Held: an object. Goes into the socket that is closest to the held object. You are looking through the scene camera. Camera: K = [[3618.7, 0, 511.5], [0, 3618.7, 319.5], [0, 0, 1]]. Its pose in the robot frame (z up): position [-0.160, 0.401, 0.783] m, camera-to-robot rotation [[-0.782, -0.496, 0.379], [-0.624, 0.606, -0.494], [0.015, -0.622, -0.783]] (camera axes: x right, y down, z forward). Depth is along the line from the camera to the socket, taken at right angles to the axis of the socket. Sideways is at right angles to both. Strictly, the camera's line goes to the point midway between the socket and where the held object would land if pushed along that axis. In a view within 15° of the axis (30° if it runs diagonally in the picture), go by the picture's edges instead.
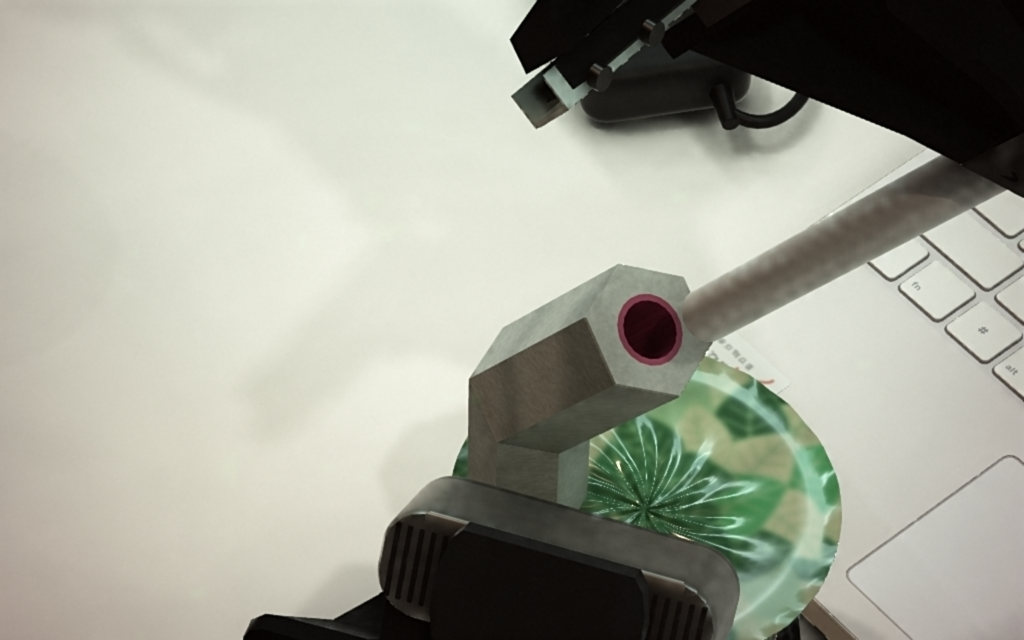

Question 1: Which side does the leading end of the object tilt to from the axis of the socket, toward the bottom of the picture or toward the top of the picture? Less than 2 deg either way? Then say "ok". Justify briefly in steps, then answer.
Leading end at (705, 315)
50 mm back along its center line: (834, 246)
If it were straight, that would be at (832, 251)
The difference has a component of 3.4 px toward the top of the picture
At about 5.17 px/mm, that's 3.4 / 5.17 = 0.7 mm
Its rear end leans asin(0.7 / 50) = 1° that way, so its leading end points toward the bottom of the picture
Final answer: ok
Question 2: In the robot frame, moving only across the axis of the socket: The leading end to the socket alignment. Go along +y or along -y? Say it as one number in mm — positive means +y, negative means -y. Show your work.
Move toward the bottom of the picture ≈ -2.6 mm, along [-0.80, 0.27, -0.53]
Move to the far side ≈ 4.2 mm, along [-0.22, -0.96, -0.15]
y: -2.6 × 0.27 + 4.2 × -0.96 = -4.7 mm
Final answer: -4.7
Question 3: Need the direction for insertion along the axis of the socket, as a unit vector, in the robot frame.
[0.55, 0.00, -0.83]
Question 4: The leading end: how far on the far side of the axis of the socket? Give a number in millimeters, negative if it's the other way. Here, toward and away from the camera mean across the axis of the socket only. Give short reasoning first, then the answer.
Leading end at (705, 315), socket at (650, 329)
Gap along the axis ≈ 28.2 mm
Pushed straight in, it lands at (640, 348)
Its miss has a component of 16.7 px to the near side
Scale that way ≈ 3.99 px/mm
Offset = 16.7 / 3.99 = 4.2 mm
Final answer: -4.2
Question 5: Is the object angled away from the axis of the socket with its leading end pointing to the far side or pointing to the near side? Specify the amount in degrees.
1 deg to the near side
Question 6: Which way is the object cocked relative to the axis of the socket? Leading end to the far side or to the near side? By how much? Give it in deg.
1 deg to the near side
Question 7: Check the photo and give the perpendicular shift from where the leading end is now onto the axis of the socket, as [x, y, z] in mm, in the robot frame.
[1.1, -4.7, 0.8]
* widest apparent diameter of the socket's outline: 61 px
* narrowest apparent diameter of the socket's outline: 51 px
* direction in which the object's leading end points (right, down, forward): [-0.45, 0.27, 0.85]
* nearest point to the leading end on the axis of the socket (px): (715, 296)
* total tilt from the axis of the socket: 1 deg
